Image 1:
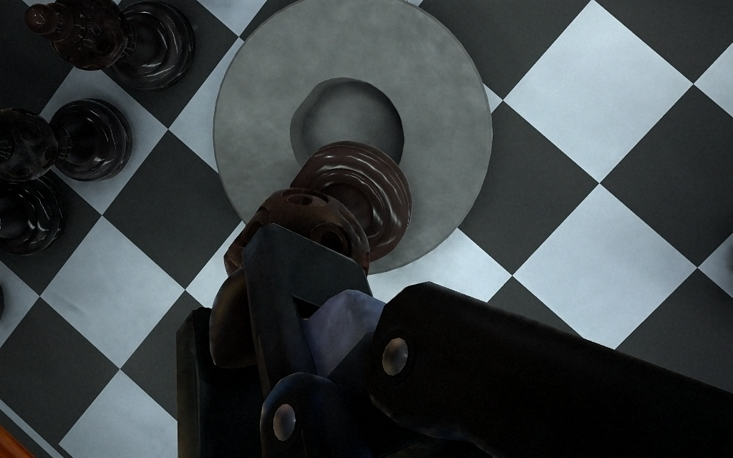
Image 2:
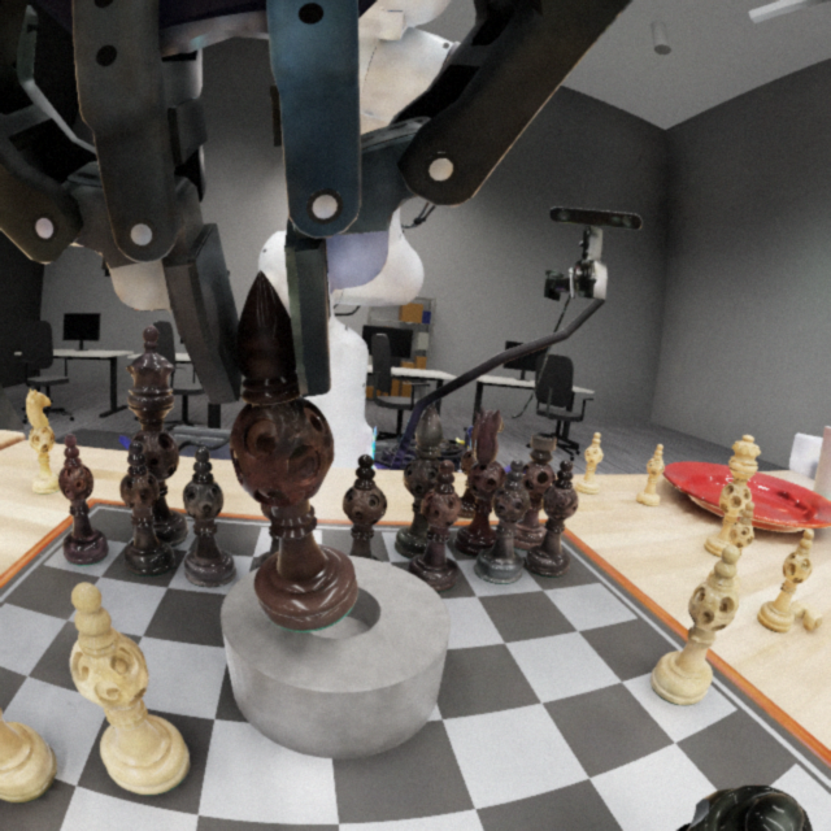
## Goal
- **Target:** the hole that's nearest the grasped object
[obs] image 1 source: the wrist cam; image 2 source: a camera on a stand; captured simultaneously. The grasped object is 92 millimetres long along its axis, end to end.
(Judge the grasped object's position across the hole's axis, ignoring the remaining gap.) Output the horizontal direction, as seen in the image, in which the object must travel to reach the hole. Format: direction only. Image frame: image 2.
right

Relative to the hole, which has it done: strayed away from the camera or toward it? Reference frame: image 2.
toward

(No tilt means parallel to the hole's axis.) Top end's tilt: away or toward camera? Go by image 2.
toward

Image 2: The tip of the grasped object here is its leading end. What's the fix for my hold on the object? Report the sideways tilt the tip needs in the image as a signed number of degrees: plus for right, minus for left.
-9°
